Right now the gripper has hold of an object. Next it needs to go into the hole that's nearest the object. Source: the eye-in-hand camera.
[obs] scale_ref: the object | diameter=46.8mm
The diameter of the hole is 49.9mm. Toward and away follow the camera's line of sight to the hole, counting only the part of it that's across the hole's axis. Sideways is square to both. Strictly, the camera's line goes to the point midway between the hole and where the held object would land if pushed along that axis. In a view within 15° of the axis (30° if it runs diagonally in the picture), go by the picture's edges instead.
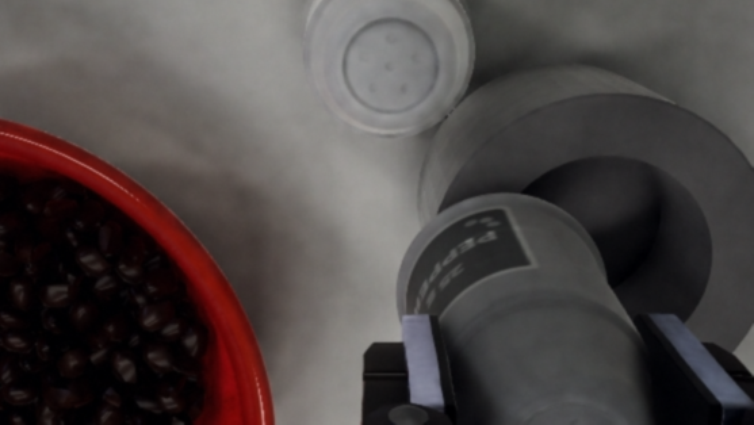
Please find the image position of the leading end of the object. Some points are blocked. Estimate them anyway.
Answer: [499, 292]
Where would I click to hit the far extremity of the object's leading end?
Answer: [546, 376]
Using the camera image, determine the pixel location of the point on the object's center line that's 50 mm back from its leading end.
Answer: [543, 393]
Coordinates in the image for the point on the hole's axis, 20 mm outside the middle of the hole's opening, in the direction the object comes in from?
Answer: [623, 294]
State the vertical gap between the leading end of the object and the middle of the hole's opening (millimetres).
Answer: 5.2 mm
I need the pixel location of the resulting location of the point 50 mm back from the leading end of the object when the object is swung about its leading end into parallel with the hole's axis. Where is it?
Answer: [539, 398]
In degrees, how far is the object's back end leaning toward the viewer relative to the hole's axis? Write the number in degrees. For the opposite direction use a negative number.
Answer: 1
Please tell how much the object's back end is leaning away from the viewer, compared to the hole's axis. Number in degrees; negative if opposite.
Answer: -1
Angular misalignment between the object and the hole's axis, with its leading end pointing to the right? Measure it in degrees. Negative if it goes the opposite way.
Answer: -1
